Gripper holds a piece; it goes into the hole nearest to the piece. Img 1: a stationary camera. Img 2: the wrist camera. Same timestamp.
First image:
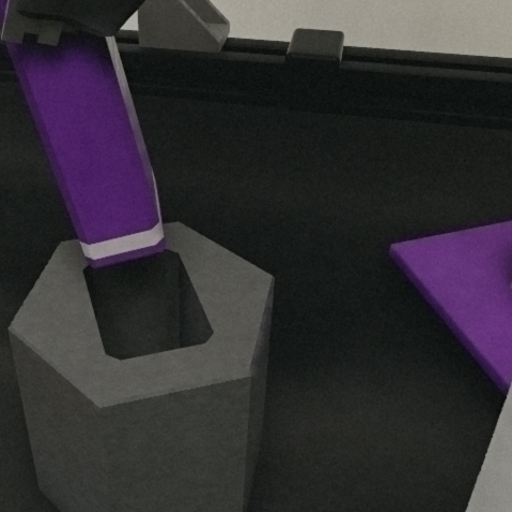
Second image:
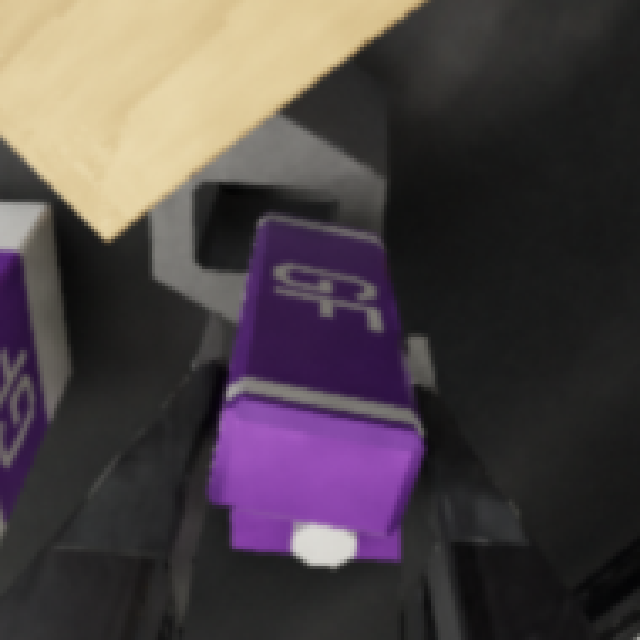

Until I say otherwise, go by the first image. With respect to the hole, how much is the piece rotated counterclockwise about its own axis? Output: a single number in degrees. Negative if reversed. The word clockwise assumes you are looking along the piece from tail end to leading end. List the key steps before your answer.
Across its leading end, its midline runs from (89, 238) to (163, 220)
Matched to the hole, that would run from (90, 242) to (162, 217)
So it's rolled about 9° clockwise
=> -9
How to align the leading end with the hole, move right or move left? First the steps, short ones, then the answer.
Leading end at (126, 229), hole at (144, 299)
Gap along the axis ≈ 8.2 mm
Pushed straight in, it lands at (128, 267)
Its miss has a component of 14.0 px left
Scale that way ≈ 5.8 px/mm
Offset = 14.0 / 5.8 = 2.4 mm
=> Right
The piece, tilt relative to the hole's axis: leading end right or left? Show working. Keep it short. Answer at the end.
Leading end at (126, 229)
30 mm back along its center line: (74, 72)
If it were straight, that would be at (116, 67)
The difference has a component of 41.5 px left
At about 6.75 px/mm, that's 41.5 / 6.75 = 6.1 mm
Its tail end leans asin(6.1 / 30) = 12° that way, so its leading end points right
=> Right
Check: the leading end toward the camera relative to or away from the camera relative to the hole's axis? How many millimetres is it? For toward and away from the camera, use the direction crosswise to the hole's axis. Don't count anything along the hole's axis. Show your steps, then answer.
The first image: leading end at (126, 229), hole at (144, 299)
The second image: leading end at (314, 256), hole at (264, 231)
Let g be the gap along the axis, d the offset away from the first image's camera, and s the offset to the right in the first image
s ≈ -2.4 mm
In the first image it looks 12.0 mm out along the axis: 0.74 g + 0.67 d + 0.01 s = 12.0
In the second image it looks 8.8 mm across the axis (right is positive): 1.0 d - 0.02 s = 8.8
Solving: g = 8.3 mm, d = 8.8 mm
=> 8.8 mm away
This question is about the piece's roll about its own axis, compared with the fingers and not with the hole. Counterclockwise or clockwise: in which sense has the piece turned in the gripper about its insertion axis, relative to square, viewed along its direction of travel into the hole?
Clockwise
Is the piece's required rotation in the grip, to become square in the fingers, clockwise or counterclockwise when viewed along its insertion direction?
Counterclockwise
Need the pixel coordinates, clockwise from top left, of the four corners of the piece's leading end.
(89, 206), (158, 188), (169, 257), (90, 275)
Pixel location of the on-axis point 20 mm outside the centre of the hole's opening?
(139, 201)
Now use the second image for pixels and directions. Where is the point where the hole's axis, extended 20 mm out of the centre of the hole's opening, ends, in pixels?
(249, 296)
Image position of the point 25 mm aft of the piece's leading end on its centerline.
(314, 318)
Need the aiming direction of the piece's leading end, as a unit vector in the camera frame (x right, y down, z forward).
[0.01, -0.35, 0.94]
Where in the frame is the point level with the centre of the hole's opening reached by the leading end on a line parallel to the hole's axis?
(317, 231)
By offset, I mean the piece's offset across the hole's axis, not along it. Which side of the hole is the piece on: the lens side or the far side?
the lens side
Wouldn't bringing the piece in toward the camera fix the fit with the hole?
No
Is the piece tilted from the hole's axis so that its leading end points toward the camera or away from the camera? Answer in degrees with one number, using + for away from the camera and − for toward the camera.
12
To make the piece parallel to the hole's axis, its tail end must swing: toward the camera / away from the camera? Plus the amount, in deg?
12° away
